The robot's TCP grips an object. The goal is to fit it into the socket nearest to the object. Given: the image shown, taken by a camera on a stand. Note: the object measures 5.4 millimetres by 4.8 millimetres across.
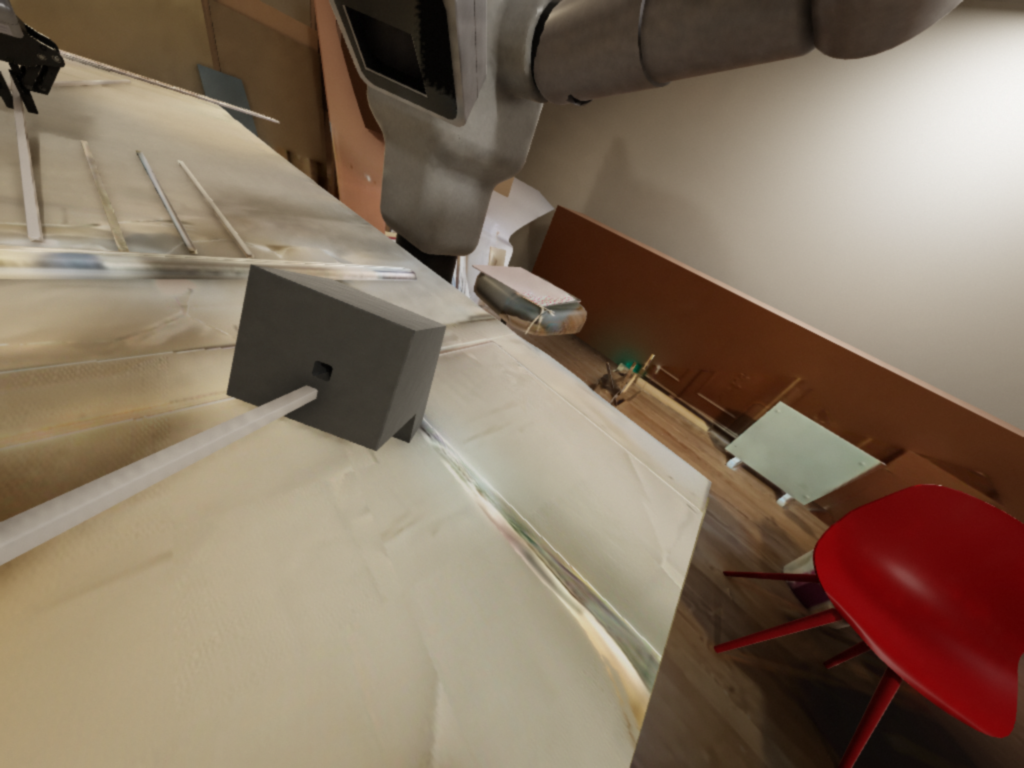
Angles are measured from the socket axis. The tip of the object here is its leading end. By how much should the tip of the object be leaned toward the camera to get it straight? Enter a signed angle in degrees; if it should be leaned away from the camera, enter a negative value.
-3°
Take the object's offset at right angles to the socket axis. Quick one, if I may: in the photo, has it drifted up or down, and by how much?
Down, 6.6 mm
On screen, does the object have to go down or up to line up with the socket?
Up
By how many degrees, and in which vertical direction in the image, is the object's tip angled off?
4° up
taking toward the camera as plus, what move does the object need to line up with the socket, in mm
+6.5 mm
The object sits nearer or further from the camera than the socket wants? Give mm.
Further, 6.5 mm.
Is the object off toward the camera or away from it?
away
